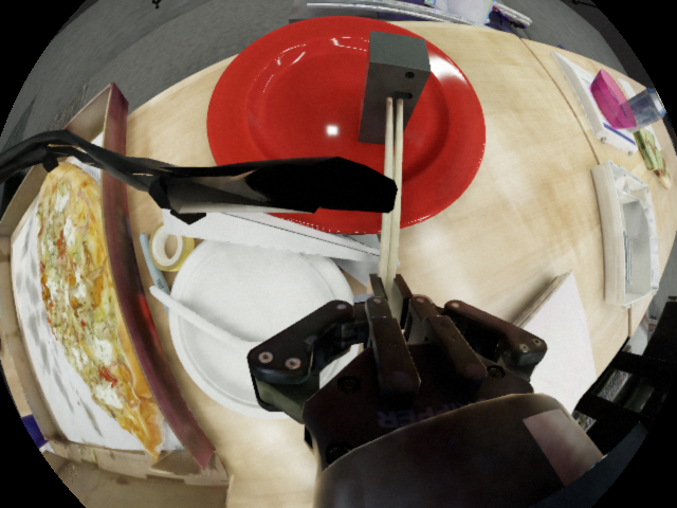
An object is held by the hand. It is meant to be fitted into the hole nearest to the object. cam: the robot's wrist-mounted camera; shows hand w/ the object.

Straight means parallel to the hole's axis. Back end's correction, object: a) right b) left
a

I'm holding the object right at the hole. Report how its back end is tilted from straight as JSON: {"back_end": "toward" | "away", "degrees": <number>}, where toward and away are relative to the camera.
{"back_end": "away", "degrees": 18}

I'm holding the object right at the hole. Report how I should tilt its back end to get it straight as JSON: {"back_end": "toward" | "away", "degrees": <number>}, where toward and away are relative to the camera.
{"back_end": "toward", "degrees": 18}

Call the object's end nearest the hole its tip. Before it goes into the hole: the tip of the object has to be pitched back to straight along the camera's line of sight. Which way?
Away from the lens

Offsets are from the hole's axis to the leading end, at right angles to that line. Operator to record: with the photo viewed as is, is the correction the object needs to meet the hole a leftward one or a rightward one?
Rightward

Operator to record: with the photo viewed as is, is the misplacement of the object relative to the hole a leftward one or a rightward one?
Leftward
